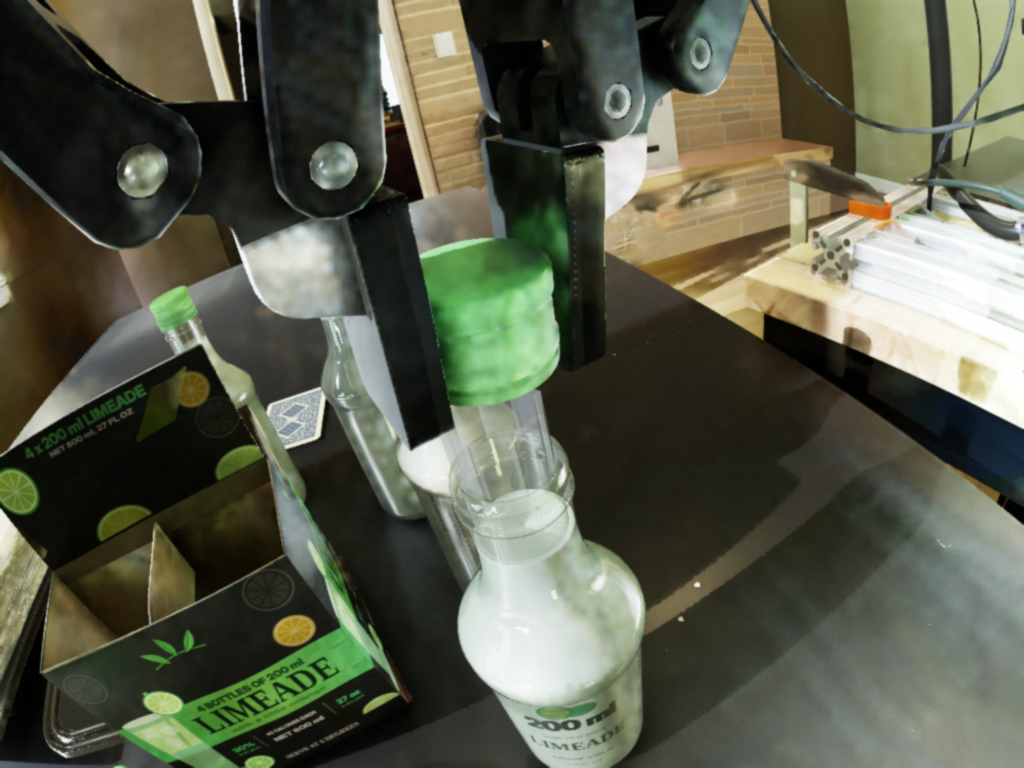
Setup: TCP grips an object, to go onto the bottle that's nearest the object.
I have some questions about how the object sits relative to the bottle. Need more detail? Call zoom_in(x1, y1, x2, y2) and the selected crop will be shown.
zoom_in(390, 180, 700, 490)
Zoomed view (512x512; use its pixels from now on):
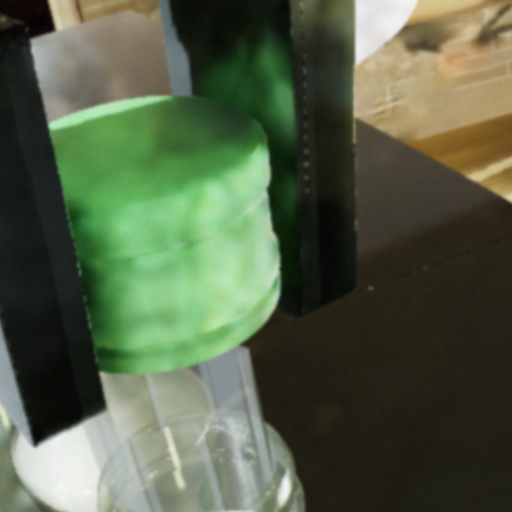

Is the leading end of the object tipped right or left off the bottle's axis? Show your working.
Leading end at (157, 298)
10 mm back along its center line: (141, 212)
If it were straight, that would be at (133, 210)
The difference has a component of 6.8 px right
At about 10.42 px/mm, that's 6.8 / 10.42 = 0.7 mm
Its rear end leans asin(0.7 / 10) = 4° that way, so its leading end points left
Answer: Left

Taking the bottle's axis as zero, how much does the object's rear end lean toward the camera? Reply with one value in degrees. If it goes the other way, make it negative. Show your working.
Leading end at (157, 298)
10 mm back along its center line: (141, 212)
If it were straight, that would be at (133, 210)
The difference has a component of 2.9 px toward the camera
At about 3.99 px/mm, that's 2.9 / 3.99 = 0.7 mm
Its rear end leans asin(0.7 / 10) = 4° that way, so its leading end points away from the camera
Answer: 4

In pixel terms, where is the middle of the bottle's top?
(166, 383)

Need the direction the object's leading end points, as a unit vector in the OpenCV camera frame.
[0.13, 0.80, 0.58]

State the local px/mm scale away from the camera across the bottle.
5.1

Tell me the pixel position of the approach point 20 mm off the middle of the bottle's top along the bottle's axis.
(120, 220)

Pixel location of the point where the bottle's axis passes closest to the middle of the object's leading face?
(141, 297)

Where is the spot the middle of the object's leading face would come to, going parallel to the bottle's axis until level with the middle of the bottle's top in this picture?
(181, 385)
